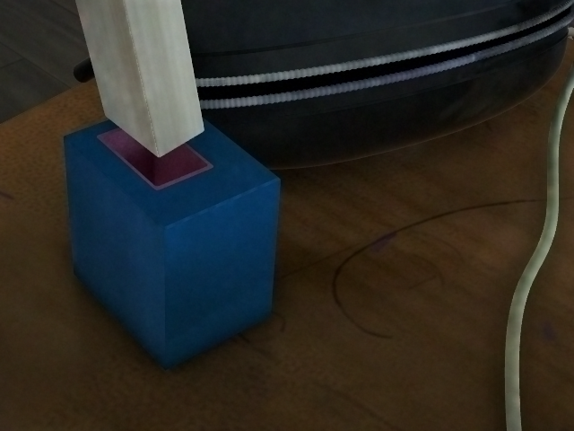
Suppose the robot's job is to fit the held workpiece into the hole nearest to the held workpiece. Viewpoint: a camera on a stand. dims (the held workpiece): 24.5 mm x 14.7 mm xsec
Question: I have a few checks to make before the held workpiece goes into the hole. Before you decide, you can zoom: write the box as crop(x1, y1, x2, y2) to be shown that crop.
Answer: crop(0, 0, 310, 310)
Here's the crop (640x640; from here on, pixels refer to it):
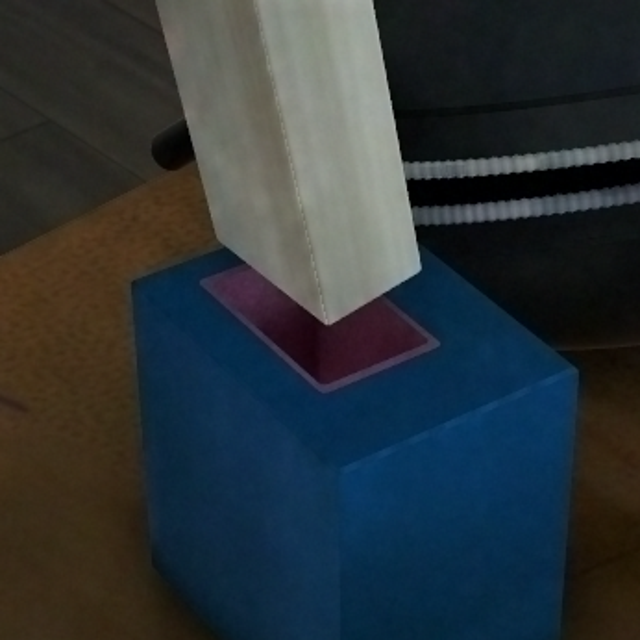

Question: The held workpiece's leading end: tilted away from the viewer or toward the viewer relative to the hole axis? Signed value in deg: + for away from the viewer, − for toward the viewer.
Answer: 4

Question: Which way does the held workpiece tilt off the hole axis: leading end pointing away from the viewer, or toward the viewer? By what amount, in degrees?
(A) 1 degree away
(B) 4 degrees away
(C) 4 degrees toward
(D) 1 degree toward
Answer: B

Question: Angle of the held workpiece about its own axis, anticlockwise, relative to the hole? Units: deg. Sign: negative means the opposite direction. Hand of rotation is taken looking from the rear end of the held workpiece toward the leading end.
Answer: 1

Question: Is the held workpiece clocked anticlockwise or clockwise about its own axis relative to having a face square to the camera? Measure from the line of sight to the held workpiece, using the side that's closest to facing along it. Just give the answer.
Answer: Anticlockwise

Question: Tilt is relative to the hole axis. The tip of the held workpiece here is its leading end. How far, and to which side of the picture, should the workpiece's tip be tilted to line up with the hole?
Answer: 9° to the left

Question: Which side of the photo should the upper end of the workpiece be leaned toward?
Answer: The right.
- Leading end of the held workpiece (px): [318, 256]
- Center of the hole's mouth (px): [318, 312]
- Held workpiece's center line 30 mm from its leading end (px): [273, 54]
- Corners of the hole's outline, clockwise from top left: [208, 284], [314, 244], [430, 341], [322, 386]
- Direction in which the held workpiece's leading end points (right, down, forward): [0.09, 0.72, 0.69]

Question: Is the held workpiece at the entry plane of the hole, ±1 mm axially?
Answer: No
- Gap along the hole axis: 8.6 mm
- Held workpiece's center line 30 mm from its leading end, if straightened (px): [315, 41]
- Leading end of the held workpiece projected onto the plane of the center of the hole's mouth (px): [319, 312]
